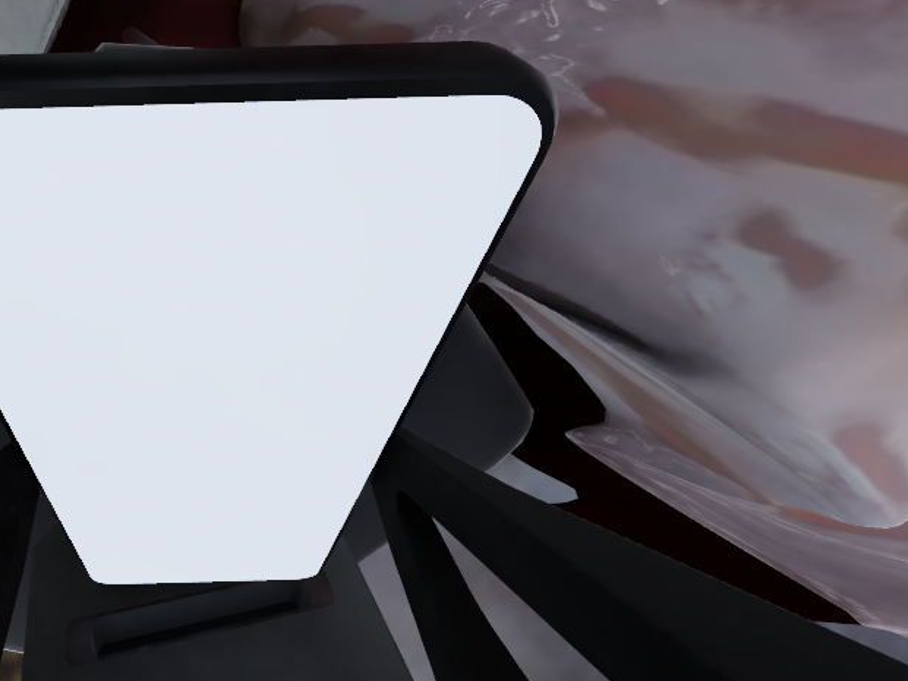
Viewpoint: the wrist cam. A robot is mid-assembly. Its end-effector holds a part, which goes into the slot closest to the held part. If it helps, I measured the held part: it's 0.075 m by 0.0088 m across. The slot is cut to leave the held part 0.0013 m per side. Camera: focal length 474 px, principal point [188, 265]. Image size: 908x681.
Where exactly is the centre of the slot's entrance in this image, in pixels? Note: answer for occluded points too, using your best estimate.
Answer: [203, 612]
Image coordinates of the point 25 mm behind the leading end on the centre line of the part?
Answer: [204, 542]
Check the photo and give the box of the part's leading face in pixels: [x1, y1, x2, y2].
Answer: [103, 552, 305, 586]
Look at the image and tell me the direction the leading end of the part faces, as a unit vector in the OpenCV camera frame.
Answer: [0.02, 0.74, 0.67]
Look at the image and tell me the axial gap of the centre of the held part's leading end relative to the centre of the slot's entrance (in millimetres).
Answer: 23.0
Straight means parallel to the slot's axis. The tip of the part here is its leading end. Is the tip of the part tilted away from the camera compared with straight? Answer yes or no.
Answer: yes
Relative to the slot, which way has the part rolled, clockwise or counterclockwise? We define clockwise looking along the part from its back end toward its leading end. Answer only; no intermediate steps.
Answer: Clockwise
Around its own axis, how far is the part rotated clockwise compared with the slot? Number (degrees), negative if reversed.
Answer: 10
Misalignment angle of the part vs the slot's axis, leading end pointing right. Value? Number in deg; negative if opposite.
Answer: 0
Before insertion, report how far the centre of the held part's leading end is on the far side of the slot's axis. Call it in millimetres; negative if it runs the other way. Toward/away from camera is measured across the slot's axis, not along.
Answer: 2.4
